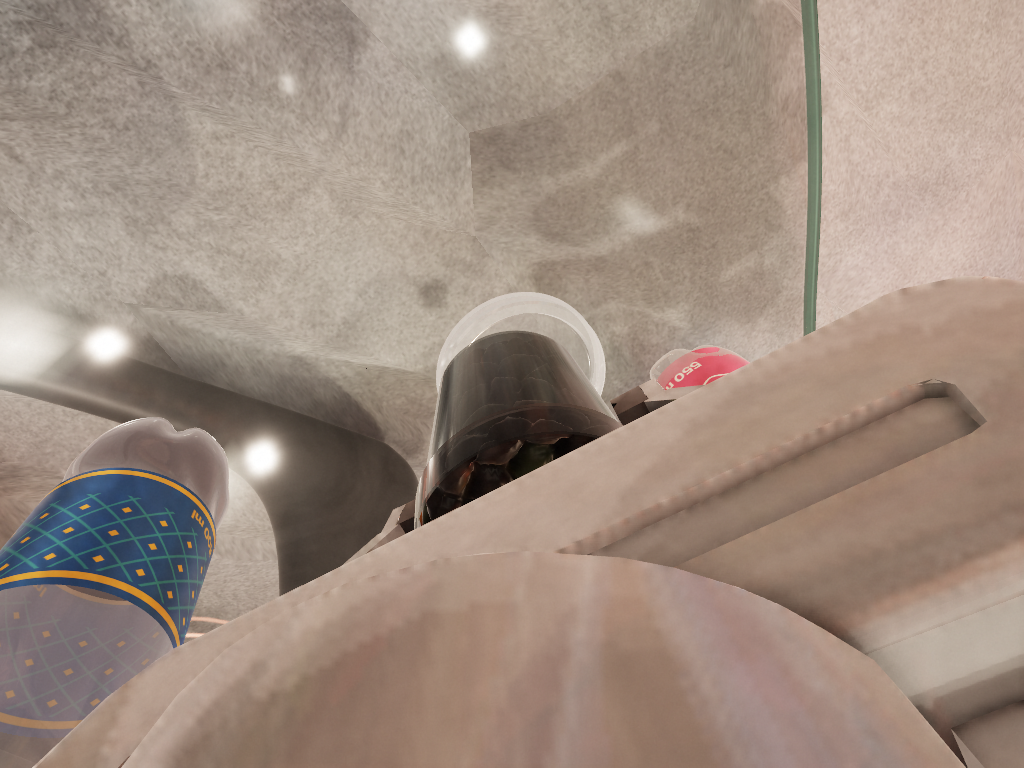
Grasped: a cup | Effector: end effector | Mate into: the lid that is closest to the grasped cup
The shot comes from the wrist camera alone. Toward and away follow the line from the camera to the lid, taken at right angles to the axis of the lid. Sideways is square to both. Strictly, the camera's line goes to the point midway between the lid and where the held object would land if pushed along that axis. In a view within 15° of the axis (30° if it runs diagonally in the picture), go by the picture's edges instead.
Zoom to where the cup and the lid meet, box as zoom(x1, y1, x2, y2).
zoom(300, 190, 690, 580)
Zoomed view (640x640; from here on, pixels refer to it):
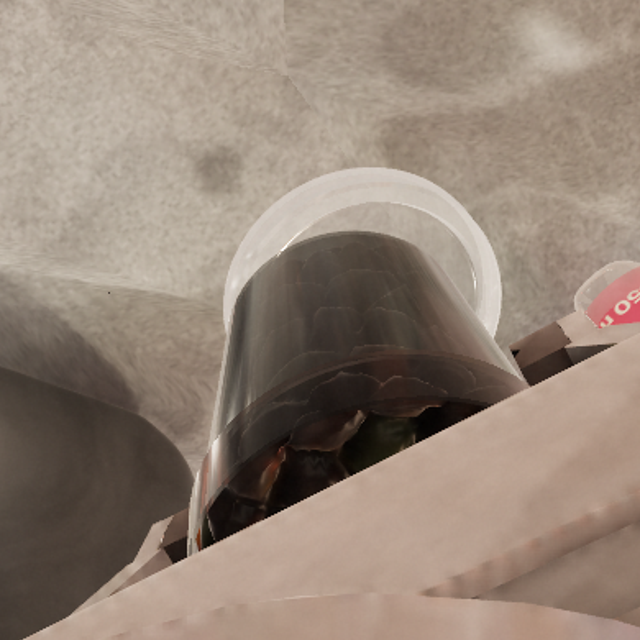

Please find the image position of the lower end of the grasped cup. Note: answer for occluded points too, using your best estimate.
(345, 332)

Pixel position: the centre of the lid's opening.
(371, 318)

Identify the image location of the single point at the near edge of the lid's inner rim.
(313, 221)

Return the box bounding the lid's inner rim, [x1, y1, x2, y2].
[251, 201, 484, 423]

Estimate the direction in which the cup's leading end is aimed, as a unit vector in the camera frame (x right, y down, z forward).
[-0.13, -0.53, 0.84]

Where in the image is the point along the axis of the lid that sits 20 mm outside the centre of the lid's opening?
(395, 354)

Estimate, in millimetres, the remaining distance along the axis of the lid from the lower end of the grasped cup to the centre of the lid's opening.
24 mm

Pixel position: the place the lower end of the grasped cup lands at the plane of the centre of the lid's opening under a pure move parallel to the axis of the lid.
(321, 289)

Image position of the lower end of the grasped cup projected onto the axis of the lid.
(400, 362)

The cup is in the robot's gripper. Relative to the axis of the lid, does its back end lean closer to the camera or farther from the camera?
Farther

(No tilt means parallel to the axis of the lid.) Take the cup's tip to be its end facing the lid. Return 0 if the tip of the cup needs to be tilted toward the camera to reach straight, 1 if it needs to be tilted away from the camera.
1

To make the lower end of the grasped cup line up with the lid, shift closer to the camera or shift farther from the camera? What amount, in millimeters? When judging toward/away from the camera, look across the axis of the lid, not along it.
Farther, 14 mm

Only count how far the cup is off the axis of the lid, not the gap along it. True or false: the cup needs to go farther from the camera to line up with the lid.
True

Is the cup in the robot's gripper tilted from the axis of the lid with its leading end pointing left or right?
Right
